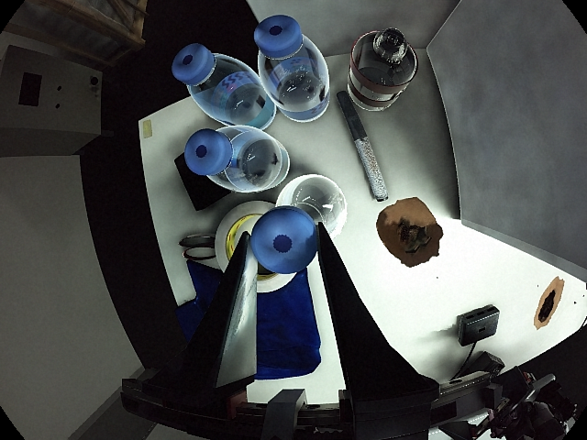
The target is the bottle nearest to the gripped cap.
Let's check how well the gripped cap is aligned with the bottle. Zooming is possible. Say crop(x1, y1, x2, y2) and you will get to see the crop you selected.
crop(240, 170, 360, 290)
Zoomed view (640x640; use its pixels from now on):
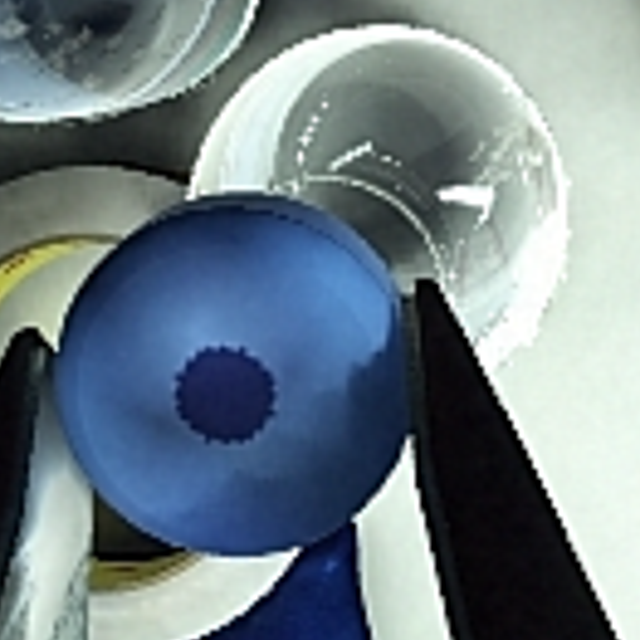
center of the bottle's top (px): [335, 280]
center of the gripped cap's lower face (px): [246, 356]
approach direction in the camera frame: [0.16, -0.17, 0.97]
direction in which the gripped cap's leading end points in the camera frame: [0.10, -0.20, 0.97]
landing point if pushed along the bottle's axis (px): [305, 282]
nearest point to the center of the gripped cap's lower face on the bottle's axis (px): [286, 354]
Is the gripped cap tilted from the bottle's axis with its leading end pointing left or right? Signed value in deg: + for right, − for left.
-4
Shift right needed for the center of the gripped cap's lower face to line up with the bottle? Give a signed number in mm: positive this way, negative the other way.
3.8
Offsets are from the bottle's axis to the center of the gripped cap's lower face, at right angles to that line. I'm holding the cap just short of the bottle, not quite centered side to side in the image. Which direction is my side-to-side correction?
Rightward.
